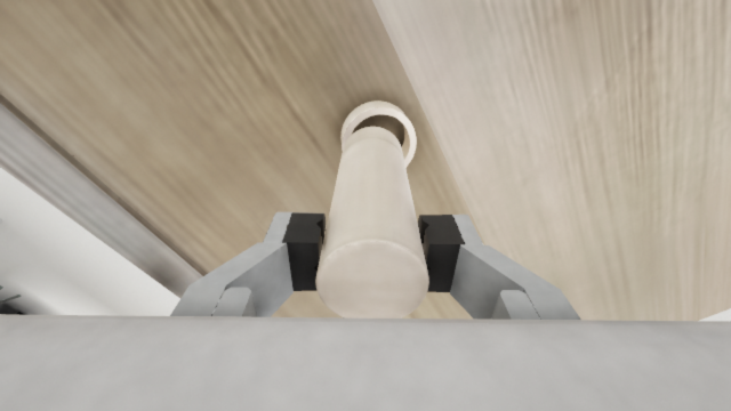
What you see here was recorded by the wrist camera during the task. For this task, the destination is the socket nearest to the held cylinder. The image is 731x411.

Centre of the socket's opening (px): (379, 145)
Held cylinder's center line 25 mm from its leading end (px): (372, 177)
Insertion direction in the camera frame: [-0.09, -0.51, 0.86]
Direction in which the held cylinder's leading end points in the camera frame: [0.01, -0.51, 0.86]
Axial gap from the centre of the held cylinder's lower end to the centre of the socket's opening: 15.1 mm
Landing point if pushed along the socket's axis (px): (369, 144)
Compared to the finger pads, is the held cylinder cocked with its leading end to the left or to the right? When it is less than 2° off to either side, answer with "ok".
ok
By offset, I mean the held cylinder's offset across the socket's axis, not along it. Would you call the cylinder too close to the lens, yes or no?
Yes
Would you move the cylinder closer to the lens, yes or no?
No
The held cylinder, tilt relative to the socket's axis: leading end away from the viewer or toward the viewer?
Away
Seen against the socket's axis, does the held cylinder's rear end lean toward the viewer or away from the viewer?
Toward
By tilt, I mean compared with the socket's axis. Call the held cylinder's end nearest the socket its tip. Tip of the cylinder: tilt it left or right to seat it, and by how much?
Left by 6°
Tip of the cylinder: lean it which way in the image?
Left
